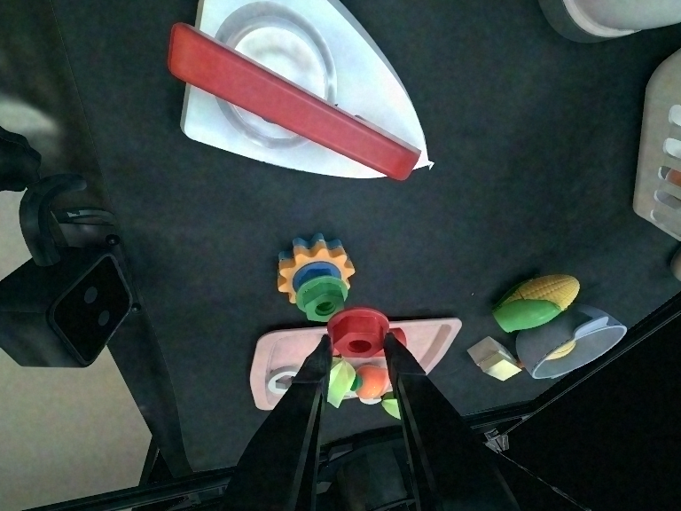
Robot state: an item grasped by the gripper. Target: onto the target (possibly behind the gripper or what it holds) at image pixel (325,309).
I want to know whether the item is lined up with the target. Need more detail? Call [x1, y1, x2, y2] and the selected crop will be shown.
[270, 200, 430, 360]
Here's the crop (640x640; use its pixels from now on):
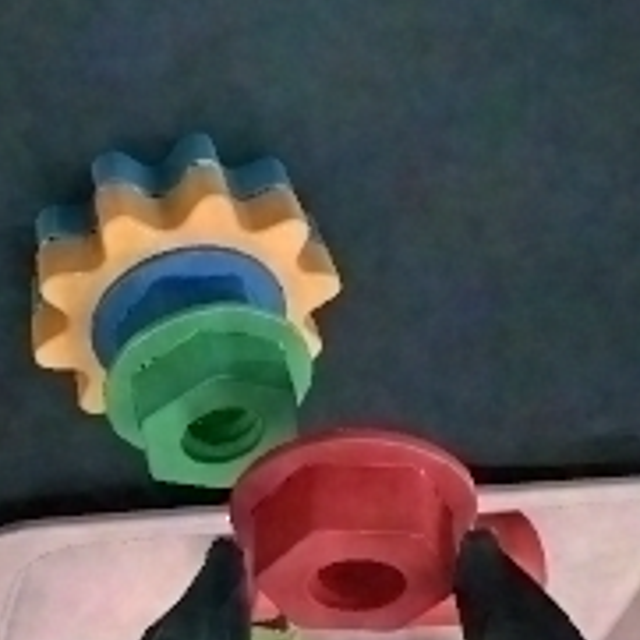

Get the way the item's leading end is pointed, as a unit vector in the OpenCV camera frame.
[0.00, -0.66, 0.75]

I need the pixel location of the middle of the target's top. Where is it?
(222, 437)

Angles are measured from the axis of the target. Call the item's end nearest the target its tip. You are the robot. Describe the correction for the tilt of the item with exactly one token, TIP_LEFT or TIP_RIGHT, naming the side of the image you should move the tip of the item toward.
TIP_LEFT

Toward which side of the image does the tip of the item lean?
Right

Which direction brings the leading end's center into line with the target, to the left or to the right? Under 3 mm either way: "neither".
left

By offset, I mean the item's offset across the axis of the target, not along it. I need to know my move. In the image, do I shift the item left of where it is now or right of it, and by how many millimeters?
Left of it, 15.5 mm

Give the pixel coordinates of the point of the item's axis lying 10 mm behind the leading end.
(355, 568)

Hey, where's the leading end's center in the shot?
(352, 503)

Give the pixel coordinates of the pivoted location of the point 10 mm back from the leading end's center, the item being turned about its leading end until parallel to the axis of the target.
(374, 564)

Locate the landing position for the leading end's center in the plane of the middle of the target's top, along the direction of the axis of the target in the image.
(315, 398)

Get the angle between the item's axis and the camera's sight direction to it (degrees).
56

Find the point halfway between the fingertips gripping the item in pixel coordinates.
(347, 538)

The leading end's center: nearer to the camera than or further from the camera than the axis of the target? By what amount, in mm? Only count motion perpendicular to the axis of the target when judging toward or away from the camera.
2.2 mm nearer

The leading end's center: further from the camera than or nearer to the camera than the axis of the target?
nearer

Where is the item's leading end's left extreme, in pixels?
(232, 515)

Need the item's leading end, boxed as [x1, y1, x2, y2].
[229, 426, 475, 568]
